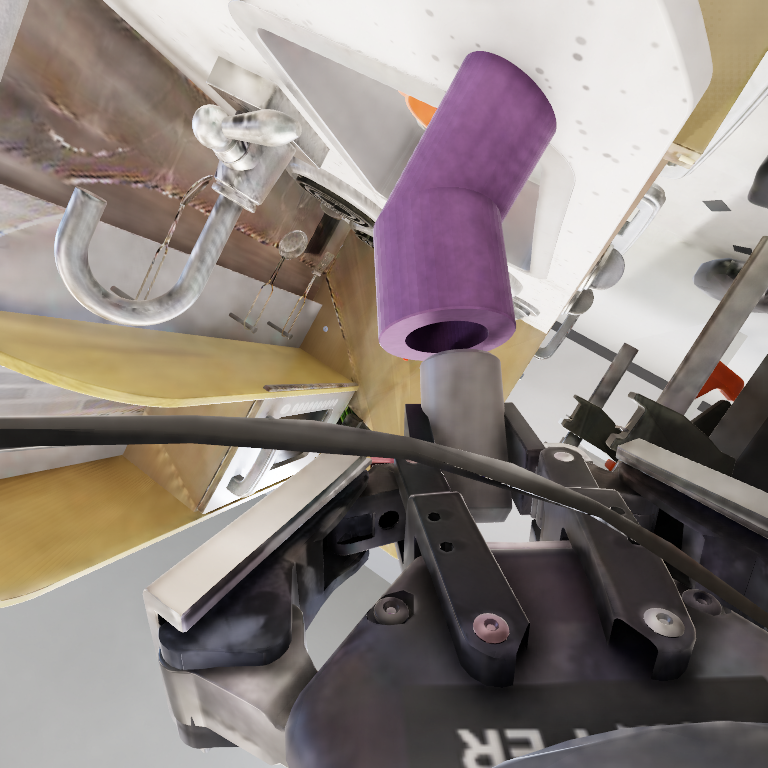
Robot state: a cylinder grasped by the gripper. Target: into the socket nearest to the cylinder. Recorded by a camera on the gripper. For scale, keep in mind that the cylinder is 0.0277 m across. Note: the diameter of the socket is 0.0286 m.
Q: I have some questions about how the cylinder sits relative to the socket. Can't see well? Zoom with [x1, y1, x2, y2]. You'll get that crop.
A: [340, 240, 610, 510]
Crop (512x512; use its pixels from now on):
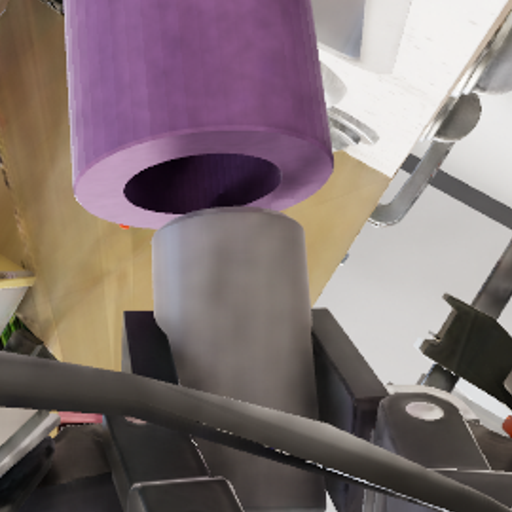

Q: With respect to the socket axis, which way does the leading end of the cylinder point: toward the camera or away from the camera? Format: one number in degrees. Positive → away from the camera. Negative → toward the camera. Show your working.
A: If it were straight, the cylinder would be seen about 71° from end-on
It's seen about 72° from end-on
Its tail end leans 72 - 71 = 1° away from the camera, so its leading end points toward the camera
Answer: -1

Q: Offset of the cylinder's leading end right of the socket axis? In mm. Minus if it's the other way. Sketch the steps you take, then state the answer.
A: Leading end at x=226, y=227, socket at x=202, y=186
Gap along the axis ≈ 6.7 mm
Pushed straight in, it lands at x=222, y=193
Its miss has a component of 20.0 px right
Scale that way ≈ 5.51 px/mm
Offset = 20.0 / 5.51 = 3.6 mm
Answer: 3.6

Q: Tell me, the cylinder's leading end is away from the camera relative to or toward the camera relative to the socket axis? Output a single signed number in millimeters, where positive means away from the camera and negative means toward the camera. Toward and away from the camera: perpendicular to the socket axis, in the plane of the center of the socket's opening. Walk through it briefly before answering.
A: Leading end at x=226, y=227, socket at x=202, y=186
Gap along the axis ≈ 6.7 mm
Pushed straight in, it lands at x=222, y=193
Its miss has a component of 9.6 px away from the camera
Scale that way ≈ 2.0 px/mm
Offset = 9.6 / 2.0 = 4.8 mm
Answer: 4.8
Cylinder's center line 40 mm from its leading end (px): x=239, y=448
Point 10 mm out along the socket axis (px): x=207, y=238
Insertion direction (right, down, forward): [-0.05, -0.96, 0.29]
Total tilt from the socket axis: 3°
